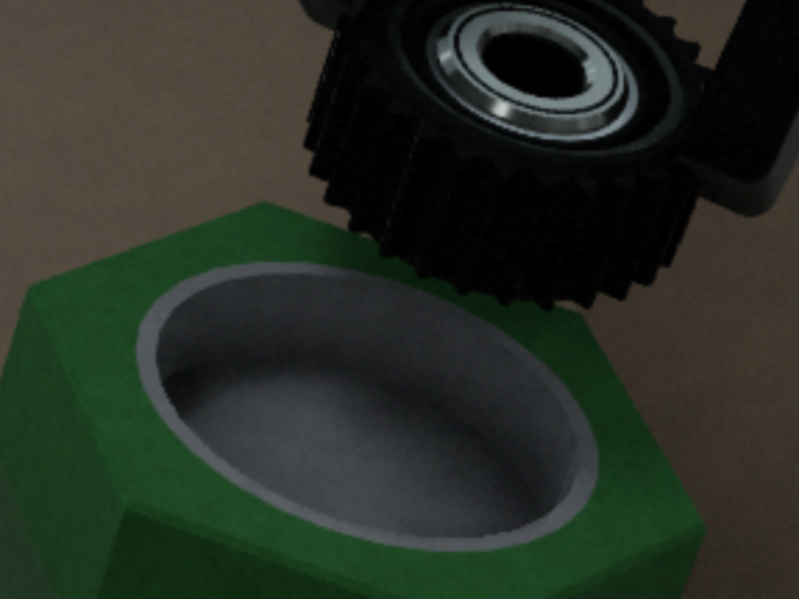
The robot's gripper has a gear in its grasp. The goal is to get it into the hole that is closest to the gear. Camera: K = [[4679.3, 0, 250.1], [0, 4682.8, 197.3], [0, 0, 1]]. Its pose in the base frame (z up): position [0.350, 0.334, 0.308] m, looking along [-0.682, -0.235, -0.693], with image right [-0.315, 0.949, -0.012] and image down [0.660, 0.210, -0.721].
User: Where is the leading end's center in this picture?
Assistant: (490, 189)

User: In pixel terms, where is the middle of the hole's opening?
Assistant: (368, 401)

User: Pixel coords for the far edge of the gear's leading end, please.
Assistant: (527, 84)

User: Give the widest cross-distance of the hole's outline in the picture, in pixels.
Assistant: 439 px

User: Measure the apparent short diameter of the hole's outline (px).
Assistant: 233 px

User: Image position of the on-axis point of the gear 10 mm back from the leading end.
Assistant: (528, 82)

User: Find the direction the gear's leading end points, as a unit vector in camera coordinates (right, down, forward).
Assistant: [-0.24, 0.76, 0.60]

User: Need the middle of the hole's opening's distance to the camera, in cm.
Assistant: 33.1 cm

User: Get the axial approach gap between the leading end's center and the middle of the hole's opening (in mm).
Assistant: 9.7 mm

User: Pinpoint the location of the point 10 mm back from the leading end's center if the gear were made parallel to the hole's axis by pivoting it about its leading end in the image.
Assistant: (531, 74)

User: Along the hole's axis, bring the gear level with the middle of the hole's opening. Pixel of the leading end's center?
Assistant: (452, 298)

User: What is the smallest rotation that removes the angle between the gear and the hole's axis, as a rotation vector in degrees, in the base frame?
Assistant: [0, -6, 1]

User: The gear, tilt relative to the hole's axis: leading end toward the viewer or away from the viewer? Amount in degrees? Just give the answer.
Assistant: Away, 7°

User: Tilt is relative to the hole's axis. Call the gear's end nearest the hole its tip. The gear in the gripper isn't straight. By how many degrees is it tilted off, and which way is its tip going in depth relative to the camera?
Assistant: 7°, tip away from the camera

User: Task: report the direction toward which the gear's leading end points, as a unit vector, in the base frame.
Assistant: [0.17, -0.21, -0.96]

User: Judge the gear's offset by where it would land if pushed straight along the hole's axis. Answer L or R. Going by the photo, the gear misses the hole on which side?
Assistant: R

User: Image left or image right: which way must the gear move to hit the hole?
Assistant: Image left

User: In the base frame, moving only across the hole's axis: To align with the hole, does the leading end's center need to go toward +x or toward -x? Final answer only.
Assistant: +x

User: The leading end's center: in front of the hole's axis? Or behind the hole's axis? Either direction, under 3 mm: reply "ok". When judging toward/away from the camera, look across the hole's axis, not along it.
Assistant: Behind

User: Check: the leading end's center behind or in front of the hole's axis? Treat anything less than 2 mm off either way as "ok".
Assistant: Behind

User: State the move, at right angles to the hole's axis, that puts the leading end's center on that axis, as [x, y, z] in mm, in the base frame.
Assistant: [16.8, -1.2, 5.4]
